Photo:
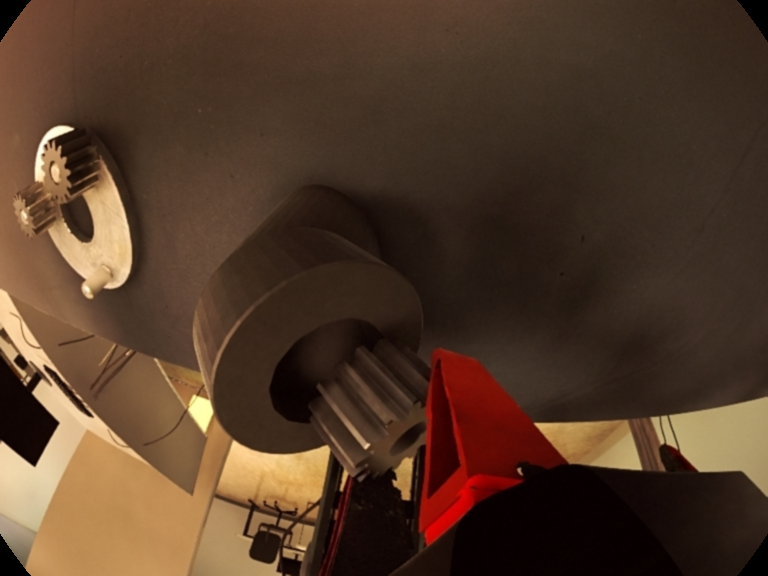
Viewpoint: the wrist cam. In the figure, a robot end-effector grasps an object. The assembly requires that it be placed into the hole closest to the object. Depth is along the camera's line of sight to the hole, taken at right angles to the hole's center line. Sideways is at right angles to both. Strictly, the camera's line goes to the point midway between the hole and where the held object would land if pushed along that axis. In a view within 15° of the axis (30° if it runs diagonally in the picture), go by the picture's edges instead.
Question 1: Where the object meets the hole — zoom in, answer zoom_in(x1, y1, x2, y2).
zoom_in(210, 220, 460, 470)
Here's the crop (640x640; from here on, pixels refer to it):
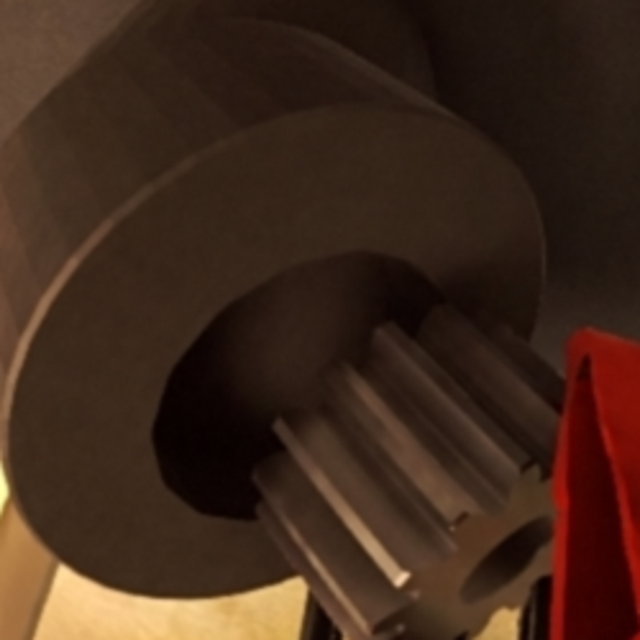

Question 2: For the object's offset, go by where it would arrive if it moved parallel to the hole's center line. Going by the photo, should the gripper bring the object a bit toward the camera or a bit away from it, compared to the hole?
A bit toward the camera, 11.5 mm.

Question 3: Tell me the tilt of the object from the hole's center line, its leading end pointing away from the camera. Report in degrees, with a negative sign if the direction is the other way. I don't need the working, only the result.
-4

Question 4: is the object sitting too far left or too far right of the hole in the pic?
too far right
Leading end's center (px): (388, 428)
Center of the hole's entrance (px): (313, 399)
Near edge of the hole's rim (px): (229, 303)
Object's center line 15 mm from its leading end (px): (457, 504)
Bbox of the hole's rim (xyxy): [154, 250, 449, 520]
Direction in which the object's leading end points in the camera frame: [-0.61, -0.48, 0.63]
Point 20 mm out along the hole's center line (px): (403, 506)
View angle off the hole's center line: 51°
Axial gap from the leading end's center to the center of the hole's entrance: 3.0 mm
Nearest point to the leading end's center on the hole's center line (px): (325, 414)
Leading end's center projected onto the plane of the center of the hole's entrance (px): (376, 415)
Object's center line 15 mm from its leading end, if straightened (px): (455, 501)
